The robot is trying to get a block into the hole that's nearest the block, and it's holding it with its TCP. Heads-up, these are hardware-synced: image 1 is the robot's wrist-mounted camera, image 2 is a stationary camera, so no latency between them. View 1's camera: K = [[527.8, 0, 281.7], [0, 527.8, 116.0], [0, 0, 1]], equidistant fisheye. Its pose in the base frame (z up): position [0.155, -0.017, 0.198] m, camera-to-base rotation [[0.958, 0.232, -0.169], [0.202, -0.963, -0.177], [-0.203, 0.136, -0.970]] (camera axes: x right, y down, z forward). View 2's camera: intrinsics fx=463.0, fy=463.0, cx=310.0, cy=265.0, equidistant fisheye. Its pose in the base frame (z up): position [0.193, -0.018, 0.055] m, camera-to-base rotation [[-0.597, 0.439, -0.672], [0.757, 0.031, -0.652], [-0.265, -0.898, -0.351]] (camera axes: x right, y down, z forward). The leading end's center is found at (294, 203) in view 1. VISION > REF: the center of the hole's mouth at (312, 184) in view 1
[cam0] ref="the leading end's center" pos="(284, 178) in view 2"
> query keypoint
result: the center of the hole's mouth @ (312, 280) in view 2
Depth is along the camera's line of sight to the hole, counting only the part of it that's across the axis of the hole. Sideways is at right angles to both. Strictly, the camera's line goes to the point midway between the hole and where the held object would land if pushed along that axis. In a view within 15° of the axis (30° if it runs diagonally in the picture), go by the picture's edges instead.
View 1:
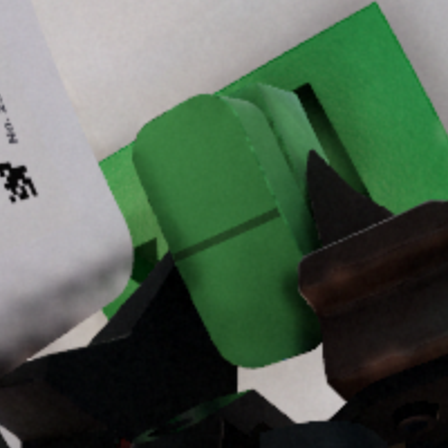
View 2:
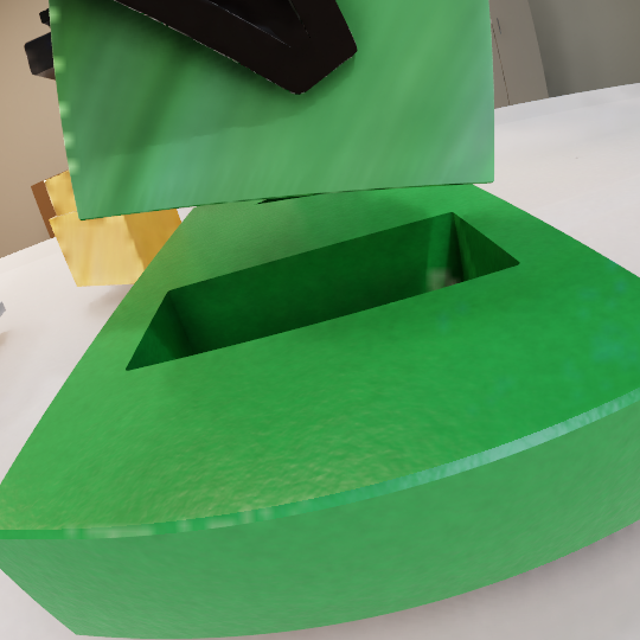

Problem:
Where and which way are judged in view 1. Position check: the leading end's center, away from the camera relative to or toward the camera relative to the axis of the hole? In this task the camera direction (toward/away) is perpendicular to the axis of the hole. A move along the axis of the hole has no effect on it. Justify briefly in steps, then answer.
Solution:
View 1: leading end at (294, 203), hole at (312, 184)
View 2: leading end at (284, 178), hole at (312, 280)
Let g be the gap along the axis, d the offset away from view 1's camera, and s the offset to the right in view 1
s ≈ -1.9 mm
In view 1 it looks 7.9 mm out along the axis: 0.3 g + 0.95 d + 0.02 s = 7.9
In view 2 it looks 17.9 mm out along the axis: 0.92 g + 0.33 d - 0.18 s = 17.9
Solving: g = 18.1 mm, d = 2.6 mm
Answer: Away
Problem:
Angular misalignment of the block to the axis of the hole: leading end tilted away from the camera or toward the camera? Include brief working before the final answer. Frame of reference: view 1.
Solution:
Leading end at (294, 203)
50 mm back along its center line: (236, 230)
If it were straight, that would be at (253, 268)
The difference has a component of 21.2 px toward the camera
At about 3.95 px/mm, that's 21.2 / 3.95 = 5.4 mm
Its back end leans asin(5.4 / 50) = 6° that way, so its leading end points away from the camera
Answer: Away
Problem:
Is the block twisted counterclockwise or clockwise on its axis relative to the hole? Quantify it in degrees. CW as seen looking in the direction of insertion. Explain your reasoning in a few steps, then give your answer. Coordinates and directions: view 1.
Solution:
Across its leading end, its midline runs from (253, 114) to (336, 292)
Matched to the hole, that would run from (251, 115) to (337, 291)
So it's rolled about 1° clockwise
Answer: Clockwise, 1°
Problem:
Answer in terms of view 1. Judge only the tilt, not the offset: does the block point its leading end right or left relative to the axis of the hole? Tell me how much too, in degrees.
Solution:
Right, 9°
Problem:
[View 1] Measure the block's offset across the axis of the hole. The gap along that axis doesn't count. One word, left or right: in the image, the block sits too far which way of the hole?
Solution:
left
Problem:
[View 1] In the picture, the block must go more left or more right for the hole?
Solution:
More right
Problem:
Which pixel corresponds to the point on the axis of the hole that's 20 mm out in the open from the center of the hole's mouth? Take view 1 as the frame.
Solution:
(302, 201)
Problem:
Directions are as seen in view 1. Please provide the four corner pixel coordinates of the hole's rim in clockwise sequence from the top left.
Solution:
(229, 125), (308, 81), (395, 242), (315, 278)
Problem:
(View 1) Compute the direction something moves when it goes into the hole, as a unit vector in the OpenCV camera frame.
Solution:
[0.20, -0.14, 0.97]
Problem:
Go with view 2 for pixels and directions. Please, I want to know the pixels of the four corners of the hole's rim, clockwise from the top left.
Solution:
(168, 290), (452, 211), (522, 263), (124, 371)
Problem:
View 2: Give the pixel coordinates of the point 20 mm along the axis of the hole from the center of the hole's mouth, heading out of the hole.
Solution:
(280, 170)
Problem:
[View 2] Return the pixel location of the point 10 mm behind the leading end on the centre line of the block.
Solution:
(278, 119)
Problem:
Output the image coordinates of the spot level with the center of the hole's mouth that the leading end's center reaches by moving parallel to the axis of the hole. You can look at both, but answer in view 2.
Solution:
(312, 273)
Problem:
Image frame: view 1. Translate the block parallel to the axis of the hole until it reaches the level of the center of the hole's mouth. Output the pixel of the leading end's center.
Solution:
(304, 188)
